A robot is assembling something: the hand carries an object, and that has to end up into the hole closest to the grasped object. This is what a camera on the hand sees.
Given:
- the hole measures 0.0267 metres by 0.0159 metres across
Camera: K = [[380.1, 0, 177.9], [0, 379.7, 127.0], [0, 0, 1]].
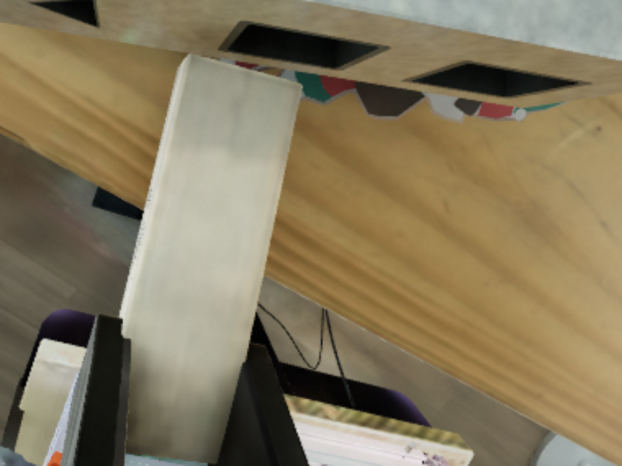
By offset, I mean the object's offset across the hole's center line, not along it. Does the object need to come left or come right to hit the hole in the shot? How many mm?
Right, 12 mm
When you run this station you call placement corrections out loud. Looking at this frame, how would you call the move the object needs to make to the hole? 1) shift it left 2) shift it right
2
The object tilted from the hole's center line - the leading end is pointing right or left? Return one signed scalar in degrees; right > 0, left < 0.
7
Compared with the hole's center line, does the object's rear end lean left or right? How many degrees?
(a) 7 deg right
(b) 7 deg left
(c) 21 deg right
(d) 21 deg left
b
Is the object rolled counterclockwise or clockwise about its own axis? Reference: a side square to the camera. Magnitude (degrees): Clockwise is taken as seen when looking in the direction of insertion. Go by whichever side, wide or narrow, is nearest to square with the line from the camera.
15 deg clockwise
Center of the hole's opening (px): x=297, y=48
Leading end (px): x=237, y=74
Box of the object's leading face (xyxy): [178, 51, 304, 92]
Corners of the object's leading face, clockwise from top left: x=188, y=51, x=304, y=83, x=277, y=92, x=178, y=66
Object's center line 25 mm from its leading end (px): x=212, y=186
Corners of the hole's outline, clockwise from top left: x=248, y=23, x=380, y=47, x=335, y=68, x=226, y=50
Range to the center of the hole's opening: 8.5 cm
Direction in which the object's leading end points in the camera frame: [0.23, -0.97, 0.08]
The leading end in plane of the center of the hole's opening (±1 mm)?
No
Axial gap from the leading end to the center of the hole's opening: 6 mm
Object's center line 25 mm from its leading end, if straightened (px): x=225, y=189
